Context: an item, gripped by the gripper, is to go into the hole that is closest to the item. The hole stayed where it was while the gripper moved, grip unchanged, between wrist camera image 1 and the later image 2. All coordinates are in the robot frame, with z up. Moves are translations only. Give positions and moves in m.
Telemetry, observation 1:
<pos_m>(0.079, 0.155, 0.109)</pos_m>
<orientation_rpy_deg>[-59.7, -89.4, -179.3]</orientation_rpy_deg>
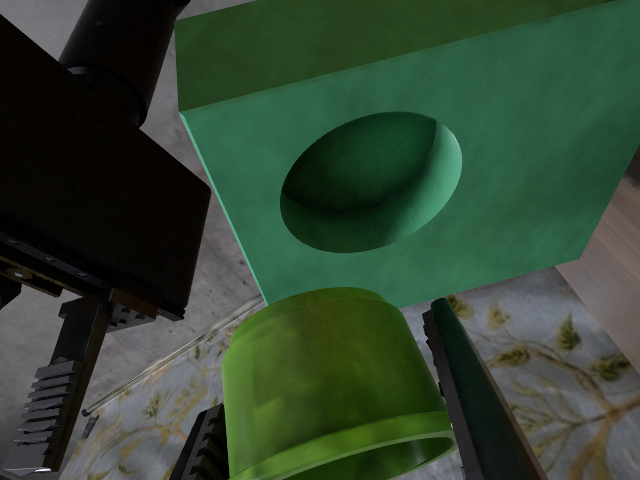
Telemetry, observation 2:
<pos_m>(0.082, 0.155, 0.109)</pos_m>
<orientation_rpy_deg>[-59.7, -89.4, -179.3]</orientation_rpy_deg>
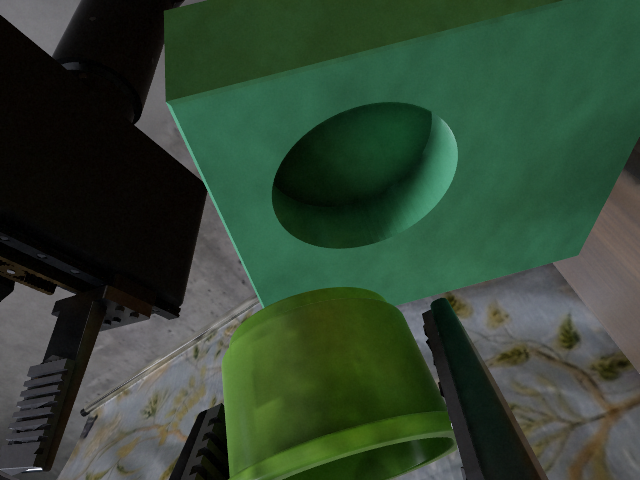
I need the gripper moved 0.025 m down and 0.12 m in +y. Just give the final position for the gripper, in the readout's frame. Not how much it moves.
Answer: (0.082, 0.275, 0.084)
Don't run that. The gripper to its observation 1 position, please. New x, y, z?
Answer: (0.079, 0.155, 0.109)
